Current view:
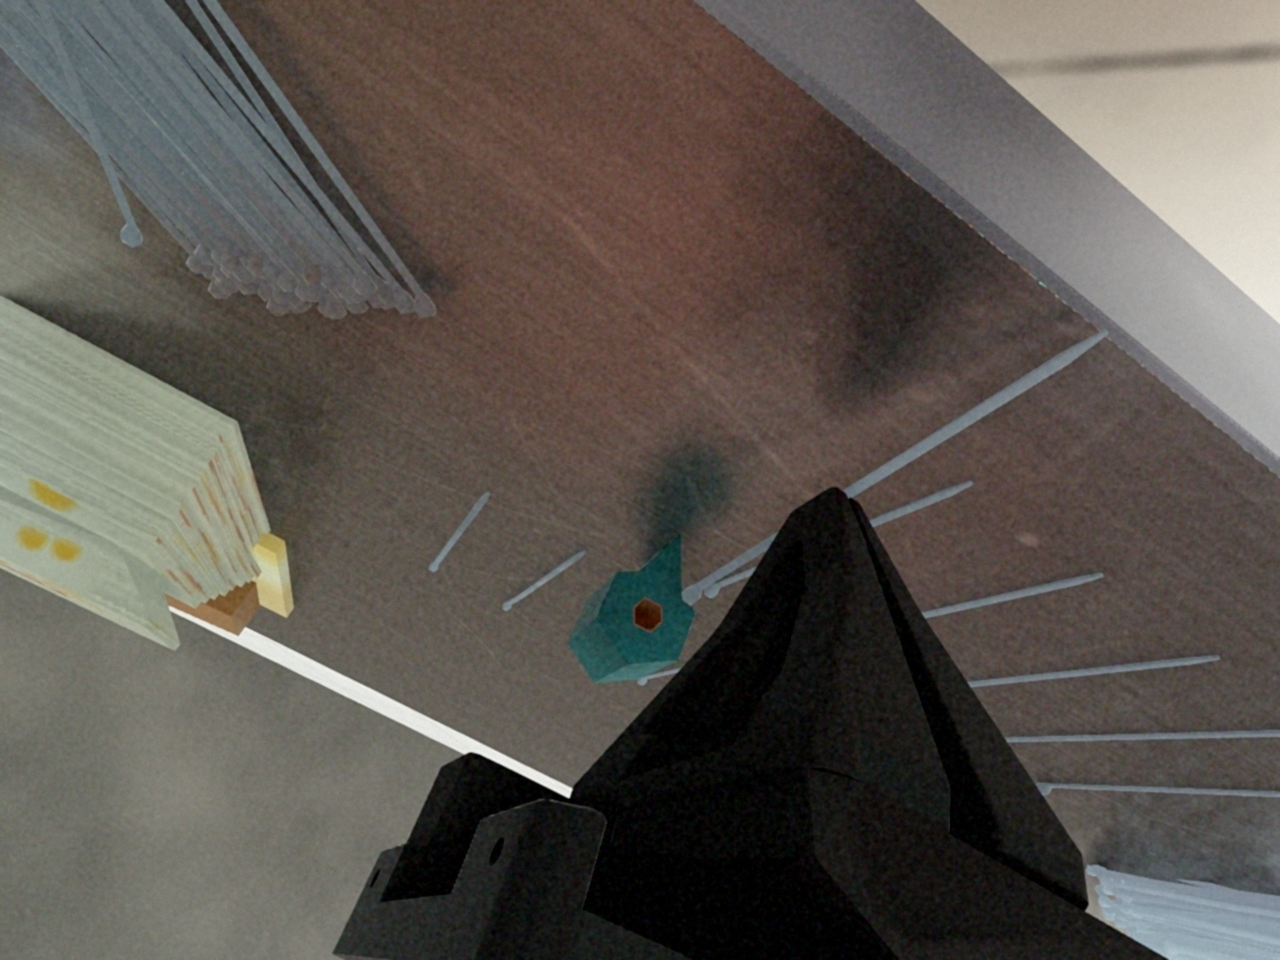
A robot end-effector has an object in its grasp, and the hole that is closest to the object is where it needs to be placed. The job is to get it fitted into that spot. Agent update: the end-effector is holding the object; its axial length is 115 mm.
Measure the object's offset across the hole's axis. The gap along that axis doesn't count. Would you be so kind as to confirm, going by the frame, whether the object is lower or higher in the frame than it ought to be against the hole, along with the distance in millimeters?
Lower, 0.7 mm

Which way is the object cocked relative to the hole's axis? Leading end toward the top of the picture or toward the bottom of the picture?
Down

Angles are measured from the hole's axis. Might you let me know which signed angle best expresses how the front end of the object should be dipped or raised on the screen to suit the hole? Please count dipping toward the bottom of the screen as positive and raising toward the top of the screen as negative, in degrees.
-8°

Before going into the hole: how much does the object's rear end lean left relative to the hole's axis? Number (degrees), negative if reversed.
-13

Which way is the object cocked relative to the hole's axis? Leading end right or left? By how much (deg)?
Left, 13°
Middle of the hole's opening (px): x=647, y=614
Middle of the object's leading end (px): x=685, y=598
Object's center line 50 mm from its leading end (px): x=814, y=518
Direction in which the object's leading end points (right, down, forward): [-0.52, 0.48, 0.71]
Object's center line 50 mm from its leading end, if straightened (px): x=775, y=539
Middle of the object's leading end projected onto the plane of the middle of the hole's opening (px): x=656, y=618
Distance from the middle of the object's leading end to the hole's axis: 2.7 mm
